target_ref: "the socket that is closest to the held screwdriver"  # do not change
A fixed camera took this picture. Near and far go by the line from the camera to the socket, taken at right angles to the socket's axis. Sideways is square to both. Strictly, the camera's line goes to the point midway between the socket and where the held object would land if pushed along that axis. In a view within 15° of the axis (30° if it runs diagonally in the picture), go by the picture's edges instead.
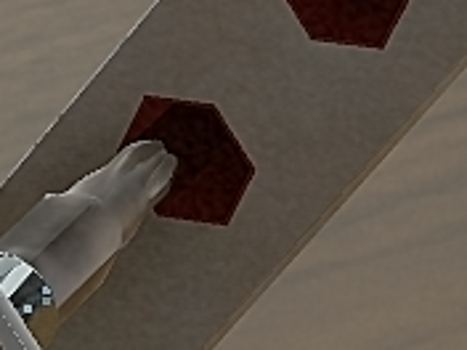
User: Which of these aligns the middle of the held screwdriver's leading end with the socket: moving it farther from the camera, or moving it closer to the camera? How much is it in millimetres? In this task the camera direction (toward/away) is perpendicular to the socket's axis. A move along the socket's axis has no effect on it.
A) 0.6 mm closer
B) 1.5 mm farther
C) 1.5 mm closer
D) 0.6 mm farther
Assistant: B

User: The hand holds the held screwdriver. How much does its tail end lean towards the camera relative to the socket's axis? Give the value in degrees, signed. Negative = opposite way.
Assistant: 0

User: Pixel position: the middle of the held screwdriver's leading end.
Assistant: (161, 156)

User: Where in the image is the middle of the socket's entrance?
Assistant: (186, 160)

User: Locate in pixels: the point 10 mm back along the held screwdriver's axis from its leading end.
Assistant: (99, 214)

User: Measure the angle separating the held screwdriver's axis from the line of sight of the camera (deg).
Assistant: 38

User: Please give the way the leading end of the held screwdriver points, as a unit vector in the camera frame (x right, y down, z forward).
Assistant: [0.46, -0.42, 0.78]

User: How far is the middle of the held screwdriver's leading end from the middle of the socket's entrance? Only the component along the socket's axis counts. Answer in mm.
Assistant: 3.7 mm

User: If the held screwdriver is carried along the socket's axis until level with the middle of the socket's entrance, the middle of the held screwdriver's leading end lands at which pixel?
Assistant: (183, 135)

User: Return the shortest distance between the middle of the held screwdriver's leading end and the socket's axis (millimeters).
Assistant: 2.1

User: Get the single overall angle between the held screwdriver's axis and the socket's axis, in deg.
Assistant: 0
